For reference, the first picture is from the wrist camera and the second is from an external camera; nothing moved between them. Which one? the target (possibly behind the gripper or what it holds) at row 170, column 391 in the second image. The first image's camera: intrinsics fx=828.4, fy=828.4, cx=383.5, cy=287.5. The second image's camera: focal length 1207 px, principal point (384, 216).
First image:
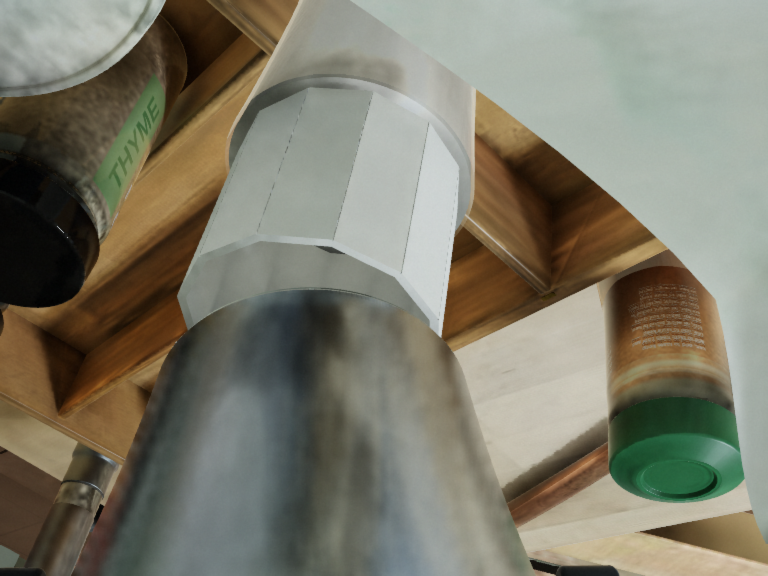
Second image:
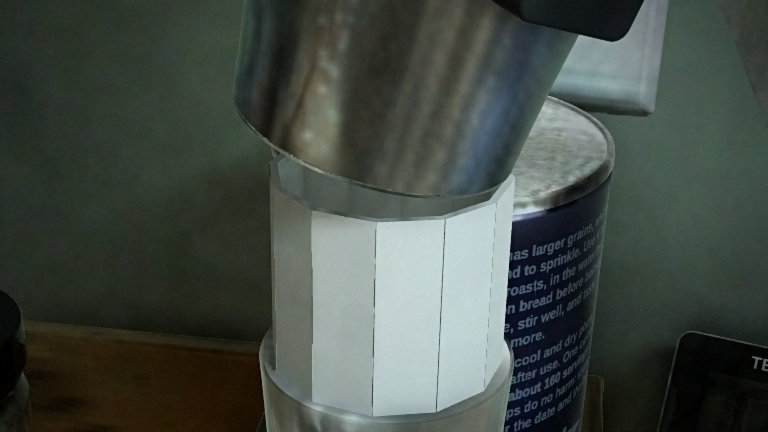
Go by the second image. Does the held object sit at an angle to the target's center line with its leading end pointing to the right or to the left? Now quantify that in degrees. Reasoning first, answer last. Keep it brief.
Leading end at (374, 125)
20 mm back along its center line: (406, 14)
If it were straight, that would be at (376, 7)
The difference has a component of 30.5 px to the right
At about 6.27 px/mm, that's 30.5 / 6.27 = 4.9 mm
Its back end leans asin(4.9 / 20) = 14° that way, so its leading end points to the left
Answer: 14° left
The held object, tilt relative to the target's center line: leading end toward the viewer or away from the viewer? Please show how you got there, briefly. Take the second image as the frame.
If it were straight, the held object would be seen about 69° from end-on
It's seen about 67° from end-on
Its back end leans 69 - 67 = 2° toward the viewer, so its leading end points away from the viewer
Answer: away
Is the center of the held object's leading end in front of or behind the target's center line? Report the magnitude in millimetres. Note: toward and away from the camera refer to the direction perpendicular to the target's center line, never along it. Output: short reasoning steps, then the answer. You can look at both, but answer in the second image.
The second image: leading end at (374, 125), target at (391, 170)
The first image: leading end at (313, 406), target at (308, 330)
Let g be the gap along the axis, d the offset away from the second image's camera, and s the offset to the right in the second image
s ≈ -3.1 mm
In the second image it looks 7.4 mm out along the axis: 0.92 g + 0.39 d = 7.4
In the first image it looks 3.9 mm across the axis (right is positive): -0.92 d + 0.4 s = 3.9
Solving: g = 10.4 mm, d = -5.6 mm
Answer: 5.6 mm in front
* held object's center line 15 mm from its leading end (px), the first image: (311, 482)
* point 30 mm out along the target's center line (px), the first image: (263, 498)
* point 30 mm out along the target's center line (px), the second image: (395, 1)
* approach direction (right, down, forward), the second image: [-0.02, 0.91, 0.42]
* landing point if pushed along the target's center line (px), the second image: (373, 182)
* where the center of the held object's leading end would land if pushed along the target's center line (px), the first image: (326, 354)
